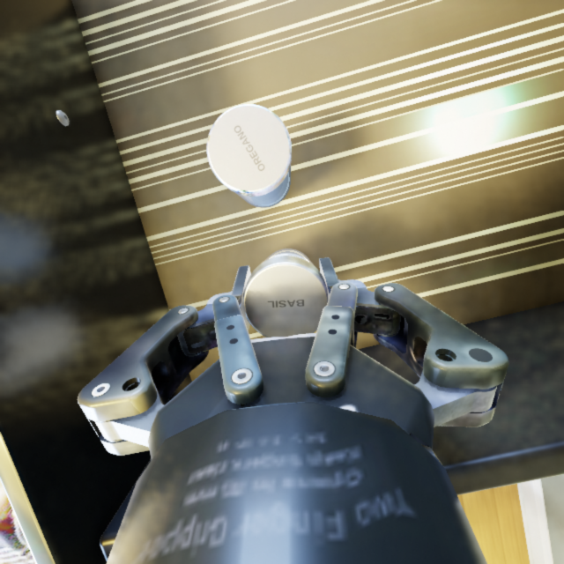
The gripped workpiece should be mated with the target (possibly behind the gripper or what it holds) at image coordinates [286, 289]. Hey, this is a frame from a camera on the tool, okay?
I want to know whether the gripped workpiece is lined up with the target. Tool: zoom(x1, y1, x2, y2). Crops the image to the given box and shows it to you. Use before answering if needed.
zoom(190, 240, 320, 370)
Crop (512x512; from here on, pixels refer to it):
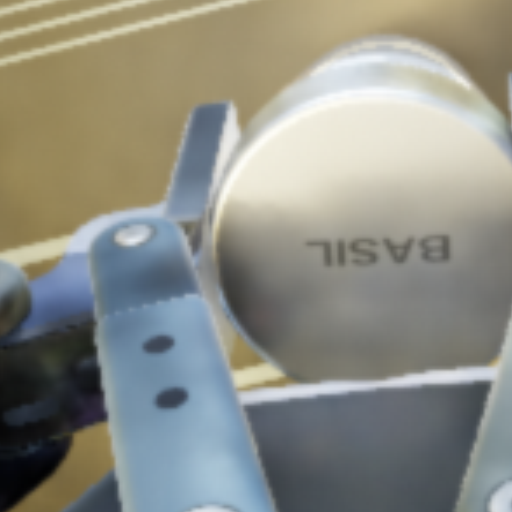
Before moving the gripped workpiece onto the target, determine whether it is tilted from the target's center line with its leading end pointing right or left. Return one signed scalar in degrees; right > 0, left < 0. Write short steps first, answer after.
Leading end at (379, 214)
10 mm back along its center line: (378, 243)
If it were straight, that would be at (377, 228)
The difference has a component of 0.3 px right
At about 7.64 px/mm, that's 0.3 / 7.64 = 0.0 mm
Its rear end leans asin(0.0 / 10) = 0° that way
Answer: 0
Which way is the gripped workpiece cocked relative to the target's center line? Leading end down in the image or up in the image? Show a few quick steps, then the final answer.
Leading end at (379, 214)
10 mm back along its center line: (378, 243)
If it were straight, that would be at (377, 228)
The difference has a component of 15.4 px down in the image
At about 7.45 px/mm, that's 15.4 / 7.45 = 2.1 mm
Its rear end leans asin(2.1 / 10) = 12° that way, so its leading end points up in the image
Answer: Up
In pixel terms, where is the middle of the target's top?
(380, 196)
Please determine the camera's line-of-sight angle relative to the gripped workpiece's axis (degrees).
23
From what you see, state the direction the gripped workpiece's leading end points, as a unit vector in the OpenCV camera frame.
[0.03, -0.35, 0.94]
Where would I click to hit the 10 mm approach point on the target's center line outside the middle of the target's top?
(379, 208)
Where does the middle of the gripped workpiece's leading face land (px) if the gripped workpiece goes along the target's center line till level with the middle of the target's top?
(380, 196)
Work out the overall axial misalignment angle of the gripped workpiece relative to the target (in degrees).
12
